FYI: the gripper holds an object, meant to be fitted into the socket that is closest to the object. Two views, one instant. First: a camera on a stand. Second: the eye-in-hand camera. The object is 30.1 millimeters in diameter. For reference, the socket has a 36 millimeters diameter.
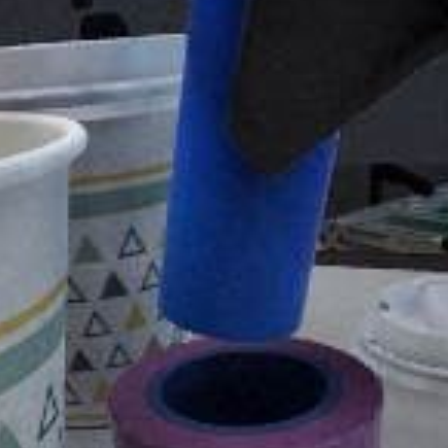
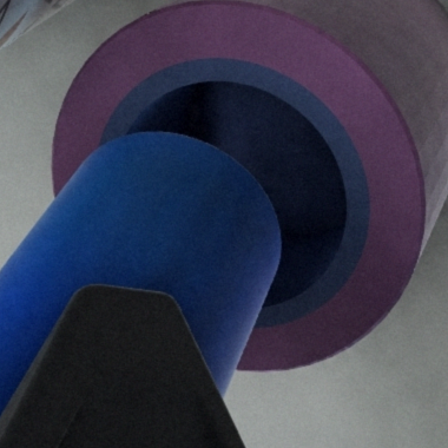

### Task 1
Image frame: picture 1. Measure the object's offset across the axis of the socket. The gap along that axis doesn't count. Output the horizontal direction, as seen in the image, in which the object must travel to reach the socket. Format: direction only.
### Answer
right
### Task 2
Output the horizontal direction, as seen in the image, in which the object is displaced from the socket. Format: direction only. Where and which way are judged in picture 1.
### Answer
left
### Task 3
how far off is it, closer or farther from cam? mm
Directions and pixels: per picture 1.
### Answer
closer, 0.8 mm
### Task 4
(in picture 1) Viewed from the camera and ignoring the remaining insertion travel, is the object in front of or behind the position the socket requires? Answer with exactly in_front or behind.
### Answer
in_front
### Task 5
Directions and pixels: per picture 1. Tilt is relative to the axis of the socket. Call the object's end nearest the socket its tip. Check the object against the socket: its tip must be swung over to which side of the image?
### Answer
Right
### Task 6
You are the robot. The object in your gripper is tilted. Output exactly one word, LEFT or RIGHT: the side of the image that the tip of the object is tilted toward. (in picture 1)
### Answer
LEFT
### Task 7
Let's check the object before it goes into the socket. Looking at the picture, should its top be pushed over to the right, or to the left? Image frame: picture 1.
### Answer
Left
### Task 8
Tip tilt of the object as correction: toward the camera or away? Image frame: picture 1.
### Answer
As correction, the tip should be tilted 2° toward the camera.
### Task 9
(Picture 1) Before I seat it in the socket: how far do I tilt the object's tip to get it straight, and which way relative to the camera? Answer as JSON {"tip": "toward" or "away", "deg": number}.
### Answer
{"tip": "toward", "deg": 2}
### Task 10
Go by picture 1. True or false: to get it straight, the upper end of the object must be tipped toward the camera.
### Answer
False
